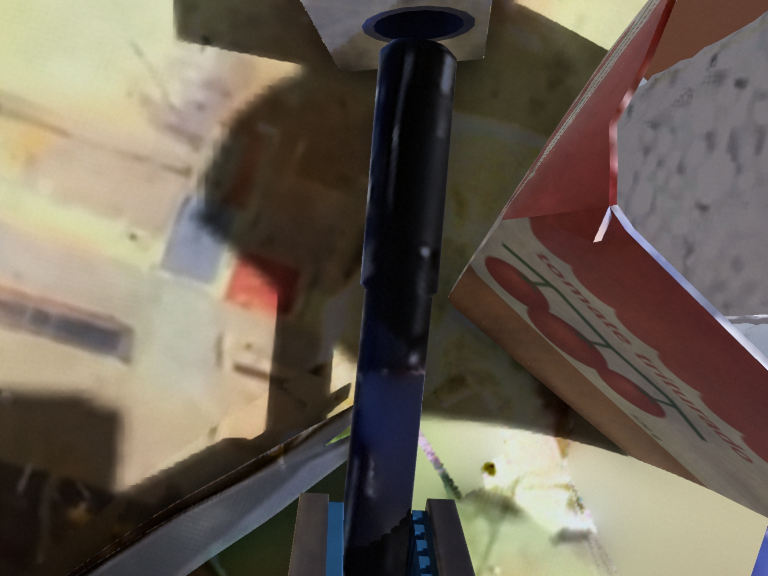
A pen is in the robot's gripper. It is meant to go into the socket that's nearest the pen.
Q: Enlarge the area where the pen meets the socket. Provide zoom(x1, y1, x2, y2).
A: zoom(250, 0, 700, 450)
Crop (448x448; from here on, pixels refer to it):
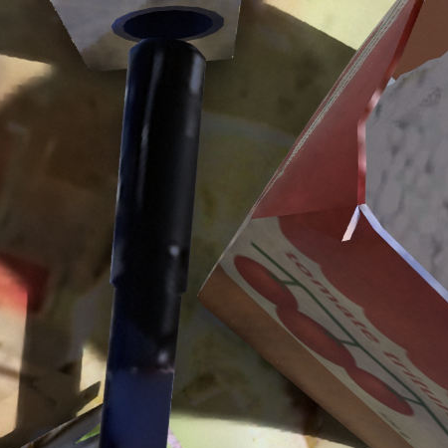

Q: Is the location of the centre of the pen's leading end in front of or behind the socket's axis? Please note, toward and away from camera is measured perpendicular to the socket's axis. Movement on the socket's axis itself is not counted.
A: in front

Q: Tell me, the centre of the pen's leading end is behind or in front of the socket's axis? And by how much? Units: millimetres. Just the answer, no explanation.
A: in front, 6.4 mm

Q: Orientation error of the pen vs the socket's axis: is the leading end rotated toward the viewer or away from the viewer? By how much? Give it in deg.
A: away, 1°

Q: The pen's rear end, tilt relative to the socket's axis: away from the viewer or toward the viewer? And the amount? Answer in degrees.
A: toward, 1°

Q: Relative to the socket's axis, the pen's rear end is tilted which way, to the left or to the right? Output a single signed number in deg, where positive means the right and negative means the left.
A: -8
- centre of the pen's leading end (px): (168, 46)
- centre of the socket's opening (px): (167, 26)
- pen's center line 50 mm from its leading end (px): (145, 282)
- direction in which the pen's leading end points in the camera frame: [0.09, -1.00, 0.00]
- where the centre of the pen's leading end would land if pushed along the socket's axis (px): (166, 13)
